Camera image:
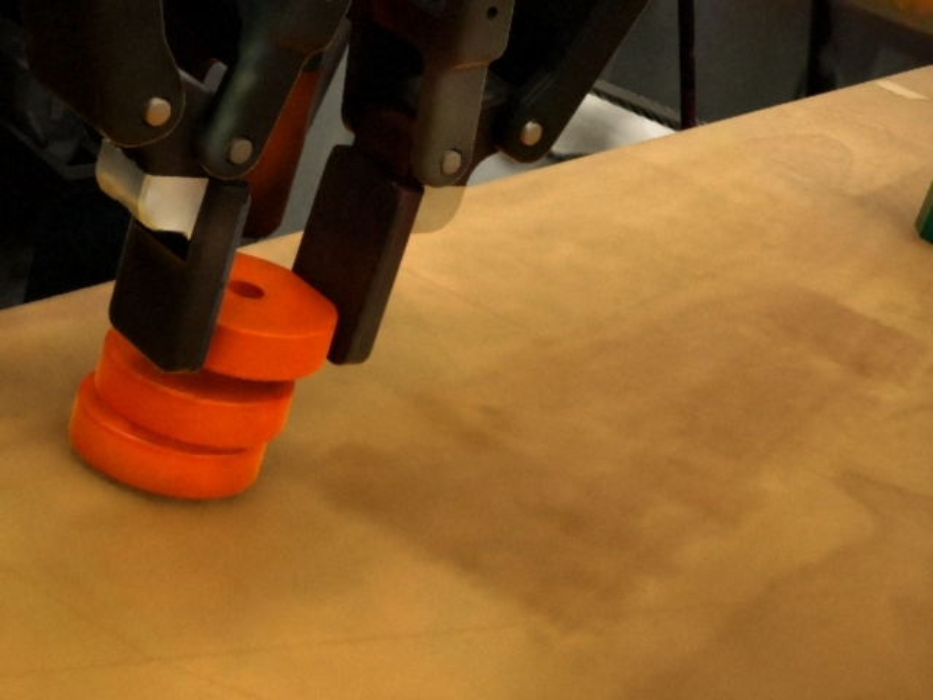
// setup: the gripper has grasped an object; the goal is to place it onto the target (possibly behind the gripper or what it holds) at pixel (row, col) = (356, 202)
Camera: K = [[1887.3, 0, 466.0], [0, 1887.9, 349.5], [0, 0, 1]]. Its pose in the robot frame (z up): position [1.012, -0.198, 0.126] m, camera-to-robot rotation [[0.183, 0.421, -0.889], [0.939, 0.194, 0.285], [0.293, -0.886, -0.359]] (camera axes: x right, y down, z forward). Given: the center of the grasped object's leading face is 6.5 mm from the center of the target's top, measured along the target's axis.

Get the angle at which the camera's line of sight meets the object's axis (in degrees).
66.5°
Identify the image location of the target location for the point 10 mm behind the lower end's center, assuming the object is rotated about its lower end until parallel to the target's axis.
(242, 288)
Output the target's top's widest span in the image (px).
197 px
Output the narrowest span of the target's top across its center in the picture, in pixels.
78 px
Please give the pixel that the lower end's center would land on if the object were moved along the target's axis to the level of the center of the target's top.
(220, 367)
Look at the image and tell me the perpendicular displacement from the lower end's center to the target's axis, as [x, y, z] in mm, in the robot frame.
[-3.1, -3.3, 0.0]
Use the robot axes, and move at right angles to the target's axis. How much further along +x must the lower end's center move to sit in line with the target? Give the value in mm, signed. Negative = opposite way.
-3.1
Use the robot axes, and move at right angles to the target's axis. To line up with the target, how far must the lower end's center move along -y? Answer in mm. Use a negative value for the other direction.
3.3
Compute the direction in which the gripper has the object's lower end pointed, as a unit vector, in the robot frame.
[-0.01, 0.00, -1.00]
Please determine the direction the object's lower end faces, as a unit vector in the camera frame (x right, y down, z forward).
[-0.30, 0.88, 0.37]
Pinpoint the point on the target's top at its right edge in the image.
(297, 382)
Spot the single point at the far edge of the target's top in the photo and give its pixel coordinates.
(212, 320)
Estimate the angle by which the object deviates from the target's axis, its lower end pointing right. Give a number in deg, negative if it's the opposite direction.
-0.2
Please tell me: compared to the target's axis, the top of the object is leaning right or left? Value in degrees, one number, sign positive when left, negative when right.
-0.2
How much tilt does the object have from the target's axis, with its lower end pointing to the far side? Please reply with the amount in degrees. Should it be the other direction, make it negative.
0.7
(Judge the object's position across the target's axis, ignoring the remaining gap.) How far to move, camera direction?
2.5 mm away from the camera.
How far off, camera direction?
2.5 mm too close to the camera.
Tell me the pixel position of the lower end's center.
(229, 336)
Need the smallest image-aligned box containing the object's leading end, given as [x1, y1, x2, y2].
[131, 292, 324, 384]
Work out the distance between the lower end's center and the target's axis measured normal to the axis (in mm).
4.6 mm
